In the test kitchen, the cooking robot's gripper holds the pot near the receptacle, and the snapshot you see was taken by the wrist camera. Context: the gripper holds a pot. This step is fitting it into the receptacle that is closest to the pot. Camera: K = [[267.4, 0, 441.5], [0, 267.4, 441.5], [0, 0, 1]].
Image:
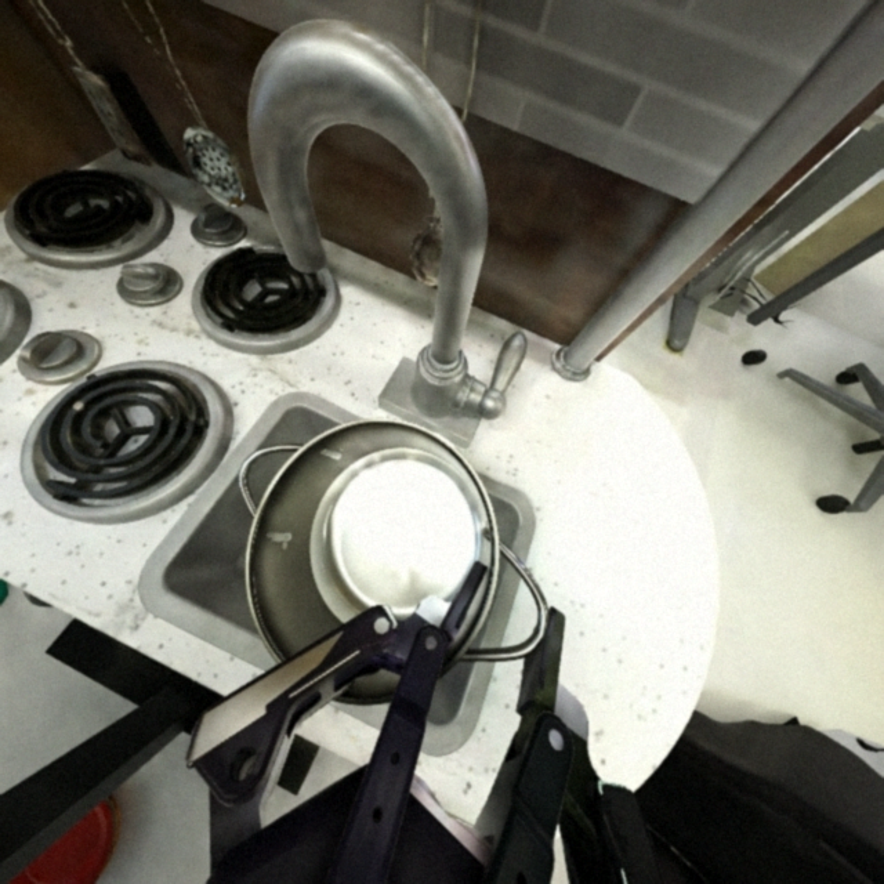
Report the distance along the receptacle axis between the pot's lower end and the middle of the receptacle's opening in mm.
Hard to tell when looking along the axis: probably 5 to 29 mm. A look from the side would help.

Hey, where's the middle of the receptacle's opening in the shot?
(360, 542)

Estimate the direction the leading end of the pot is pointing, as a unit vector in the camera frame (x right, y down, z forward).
[0.17, 0.27, 0.95]

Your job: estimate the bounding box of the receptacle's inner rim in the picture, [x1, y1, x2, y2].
[153, 400, 525, 735]

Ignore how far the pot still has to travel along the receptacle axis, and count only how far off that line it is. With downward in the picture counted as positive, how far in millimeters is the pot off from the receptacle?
-6.1 mm

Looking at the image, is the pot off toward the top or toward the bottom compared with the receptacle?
It's off toward the top of the image.

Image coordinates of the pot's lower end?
(401, 534)

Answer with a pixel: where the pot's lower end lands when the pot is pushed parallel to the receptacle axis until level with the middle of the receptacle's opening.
(402, 534)

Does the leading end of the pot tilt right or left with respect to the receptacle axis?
Right

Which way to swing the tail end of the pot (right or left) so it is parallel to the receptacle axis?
Right

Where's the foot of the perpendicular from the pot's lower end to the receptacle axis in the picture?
(354, 543)

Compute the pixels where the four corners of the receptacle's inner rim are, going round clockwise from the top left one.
(292, 400), (525, 510), (452, 735), (153, 583)

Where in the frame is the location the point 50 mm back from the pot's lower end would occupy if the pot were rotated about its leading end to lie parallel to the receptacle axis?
(399, 534)

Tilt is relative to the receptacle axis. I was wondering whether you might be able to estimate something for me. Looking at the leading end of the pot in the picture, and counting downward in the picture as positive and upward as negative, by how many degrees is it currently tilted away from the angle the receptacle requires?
-3°

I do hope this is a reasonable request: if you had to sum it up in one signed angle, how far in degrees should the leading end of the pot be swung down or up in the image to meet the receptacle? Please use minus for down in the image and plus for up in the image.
-3°
